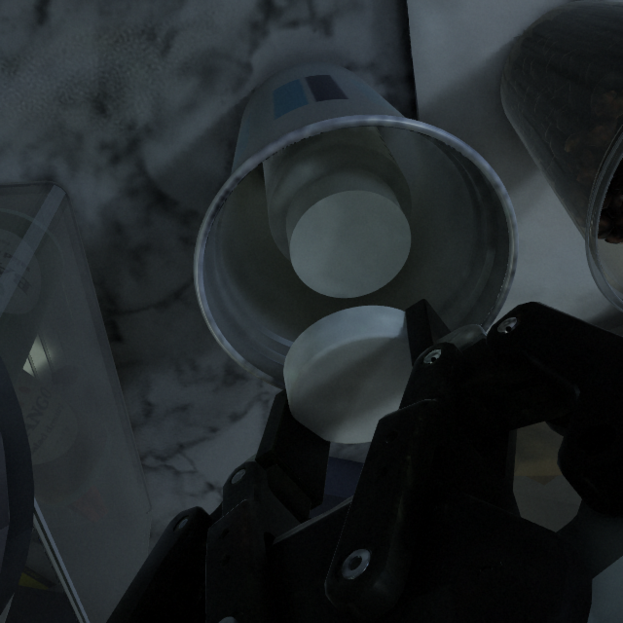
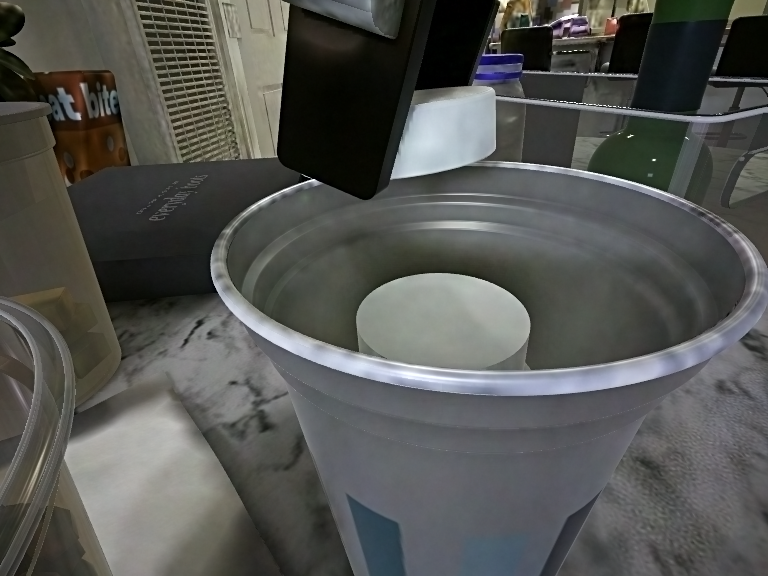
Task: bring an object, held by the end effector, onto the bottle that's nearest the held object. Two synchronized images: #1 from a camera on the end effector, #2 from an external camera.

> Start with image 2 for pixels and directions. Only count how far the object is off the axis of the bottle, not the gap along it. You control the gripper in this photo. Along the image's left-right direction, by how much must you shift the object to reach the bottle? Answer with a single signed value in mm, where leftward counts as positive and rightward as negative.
-11 mm
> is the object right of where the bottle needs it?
no
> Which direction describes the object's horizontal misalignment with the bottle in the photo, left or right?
Left
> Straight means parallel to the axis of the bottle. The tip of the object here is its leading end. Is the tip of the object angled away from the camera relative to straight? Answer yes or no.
no
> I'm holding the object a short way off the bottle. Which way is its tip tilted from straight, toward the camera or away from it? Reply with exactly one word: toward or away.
toward
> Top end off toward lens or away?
away
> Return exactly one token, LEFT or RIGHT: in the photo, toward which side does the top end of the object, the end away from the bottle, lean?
LEFT
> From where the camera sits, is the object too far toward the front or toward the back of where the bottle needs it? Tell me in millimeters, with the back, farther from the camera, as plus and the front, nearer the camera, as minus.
+20 mm
